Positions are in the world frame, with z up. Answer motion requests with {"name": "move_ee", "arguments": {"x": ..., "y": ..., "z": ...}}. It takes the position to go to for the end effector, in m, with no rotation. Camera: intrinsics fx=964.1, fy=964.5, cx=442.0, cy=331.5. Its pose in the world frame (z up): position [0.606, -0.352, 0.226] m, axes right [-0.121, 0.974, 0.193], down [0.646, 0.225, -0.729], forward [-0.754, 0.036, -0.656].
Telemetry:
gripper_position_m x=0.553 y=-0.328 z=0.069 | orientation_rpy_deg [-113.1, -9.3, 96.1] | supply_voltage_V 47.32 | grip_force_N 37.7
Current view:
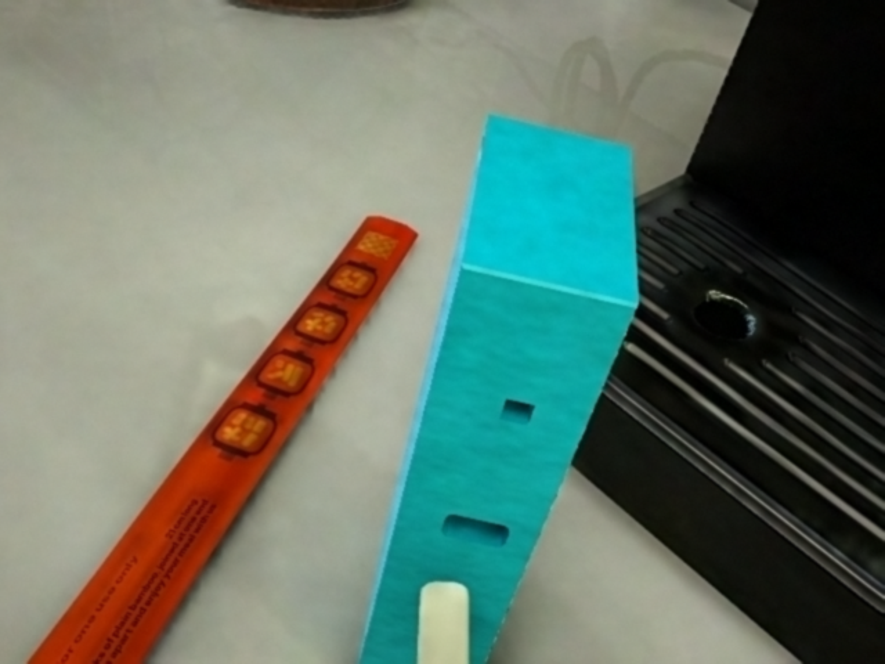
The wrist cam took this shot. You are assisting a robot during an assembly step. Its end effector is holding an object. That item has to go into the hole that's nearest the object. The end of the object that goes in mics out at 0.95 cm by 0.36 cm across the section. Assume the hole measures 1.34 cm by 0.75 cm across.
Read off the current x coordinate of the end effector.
0.553 m
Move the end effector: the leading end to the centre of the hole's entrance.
{"name": "move_ee", "arguments": {"x": 0.540, "y": -0.324, "z": 0.071}}
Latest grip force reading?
37.7 N
